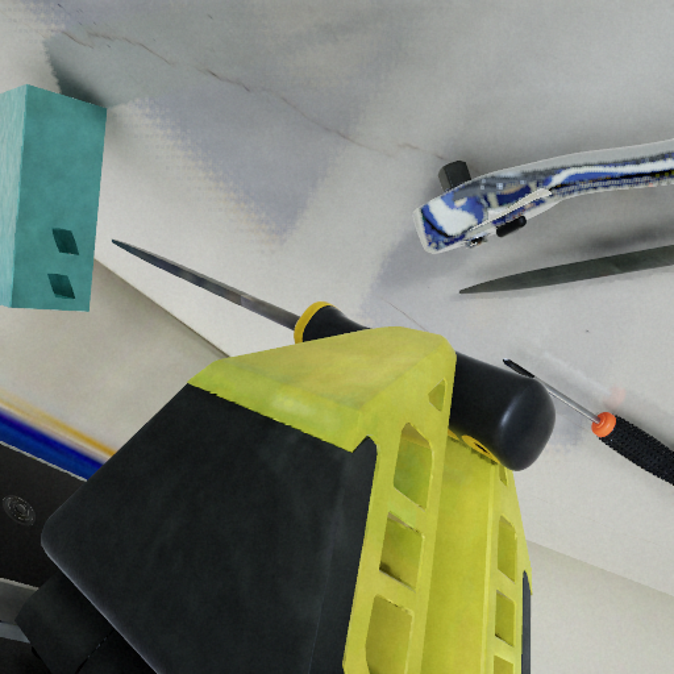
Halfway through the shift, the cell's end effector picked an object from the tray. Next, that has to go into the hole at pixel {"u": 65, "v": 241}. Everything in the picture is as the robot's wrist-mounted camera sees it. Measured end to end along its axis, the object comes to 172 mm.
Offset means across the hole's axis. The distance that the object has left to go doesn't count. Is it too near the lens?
No
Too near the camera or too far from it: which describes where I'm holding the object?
Too far from it.
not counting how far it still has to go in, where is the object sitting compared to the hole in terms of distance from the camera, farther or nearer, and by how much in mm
farther, 7.1 mm
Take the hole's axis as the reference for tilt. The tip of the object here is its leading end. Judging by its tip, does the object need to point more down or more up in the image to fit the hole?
down
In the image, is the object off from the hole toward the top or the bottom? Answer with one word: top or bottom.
top
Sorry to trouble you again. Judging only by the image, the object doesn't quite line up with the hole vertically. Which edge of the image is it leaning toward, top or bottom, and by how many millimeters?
Top, 2.0 mm
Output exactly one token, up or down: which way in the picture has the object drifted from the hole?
up
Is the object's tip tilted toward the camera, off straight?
No.
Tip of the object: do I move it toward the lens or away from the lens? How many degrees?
Toward the lens, 2.0°
